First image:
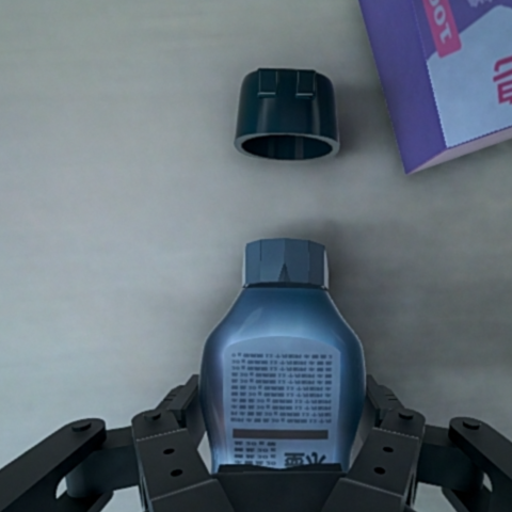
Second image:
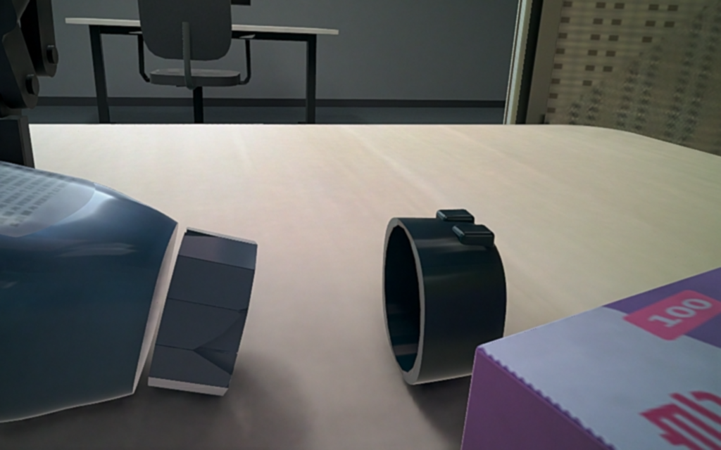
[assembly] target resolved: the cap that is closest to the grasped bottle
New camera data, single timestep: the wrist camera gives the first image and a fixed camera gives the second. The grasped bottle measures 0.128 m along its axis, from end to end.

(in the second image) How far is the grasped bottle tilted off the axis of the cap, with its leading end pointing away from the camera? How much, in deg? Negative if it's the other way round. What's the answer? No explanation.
7
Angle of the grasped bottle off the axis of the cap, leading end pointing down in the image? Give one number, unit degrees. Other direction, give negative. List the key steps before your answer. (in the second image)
Leading end at (240, 316)
30 mm back along its center line: (101, 290)
If it were straight, that would be at (100, 324)
The difference has a component of 33.3 px up in the image
At about 4.64 px/mm, that's 33.3 / 4.64 = 7.2 mm
Its rear end leans asin(7.2 / 30) = 14° that way, so its leading end points down in the image
=> 14
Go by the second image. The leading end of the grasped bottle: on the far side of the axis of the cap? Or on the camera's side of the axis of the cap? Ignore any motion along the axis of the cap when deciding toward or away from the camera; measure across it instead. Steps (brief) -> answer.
The second image: leading end at (240, 316), cap at (400, 297)
The first image: leading end at (285, 249), cap at (287, 148)
Let g be the gap along the axis, d the offset away from the second image's camera, and s the offset downward in the second image
s ≈ 2.2 mm
In the second image it looks 36.7 mm out along the axis: 0.97 g + 0.24 d = 36.7
In the first image it looks -0.2 mm across the axis (right is positive): -0.88 d + 0.47 s = -0.2
Solving: g = 37.5 mm, d = 1.4 mm
=> far side
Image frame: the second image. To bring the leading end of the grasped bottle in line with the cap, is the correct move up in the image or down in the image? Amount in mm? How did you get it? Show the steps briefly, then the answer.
Leading end at (240, 316), cap at (400, 297)
Gap along the axis ≈ 37.4 mm
Pushed straight in, it lands at (399, 306)
Its miss has a component of 9.2 px down in the image
Scale that way ≈ 4.22 px/mm
Offset = 9.2 / 4.22 = 2.2 mm
=> 2.2 mm up
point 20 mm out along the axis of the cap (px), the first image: (286, 204)
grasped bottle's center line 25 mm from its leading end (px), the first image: (284, 310)
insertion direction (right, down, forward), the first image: [0.02, -0.97, -0.24]
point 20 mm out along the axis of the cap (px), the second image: (316, 302)
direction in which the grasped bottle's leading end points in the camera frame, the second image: [0.94, 0.22, 0.25]
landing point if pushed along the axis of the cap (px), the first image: (286, 150)
